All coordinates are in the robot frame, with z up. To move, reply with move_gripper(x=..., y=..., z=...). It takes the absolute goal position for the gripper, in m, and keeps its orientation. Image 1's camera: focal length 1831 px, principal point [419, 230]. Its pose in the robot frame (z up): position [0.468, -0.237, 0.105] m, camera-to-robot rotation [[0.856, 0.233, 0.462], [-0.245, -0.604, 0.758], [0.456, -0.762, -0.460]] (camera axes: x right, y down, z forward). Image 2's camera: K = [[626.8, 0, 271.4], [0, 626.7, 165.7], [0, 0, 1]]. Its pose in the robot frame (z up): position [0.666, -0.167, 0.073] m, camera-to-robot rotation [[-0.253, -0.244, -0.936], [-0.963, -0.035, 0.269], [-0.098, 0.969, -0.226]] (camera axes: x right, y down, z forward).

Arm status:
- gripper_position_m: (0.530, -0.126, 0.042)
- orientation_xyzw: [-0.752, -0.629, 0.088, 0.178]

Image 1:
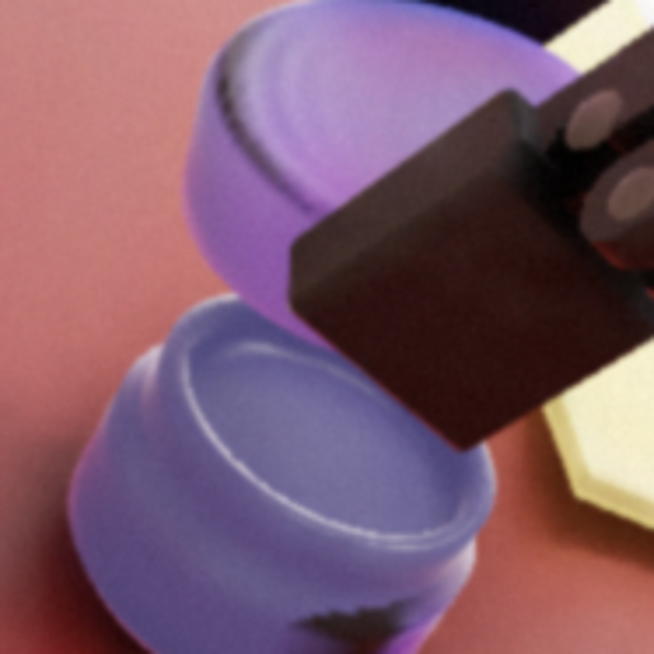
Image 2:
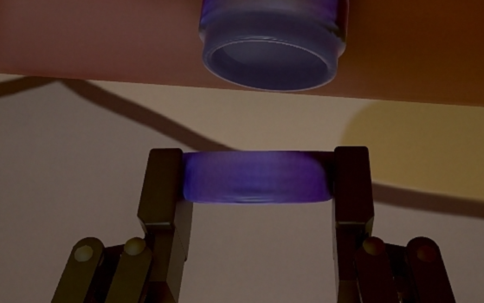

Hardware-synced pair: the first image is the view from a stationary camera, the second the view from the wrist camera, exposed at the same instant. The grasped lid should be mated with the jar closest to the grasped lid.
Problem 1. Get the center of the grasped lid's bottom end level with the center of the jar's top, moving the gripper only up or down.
move_gripper(x=0.530, y=-0.126, z=0.023)
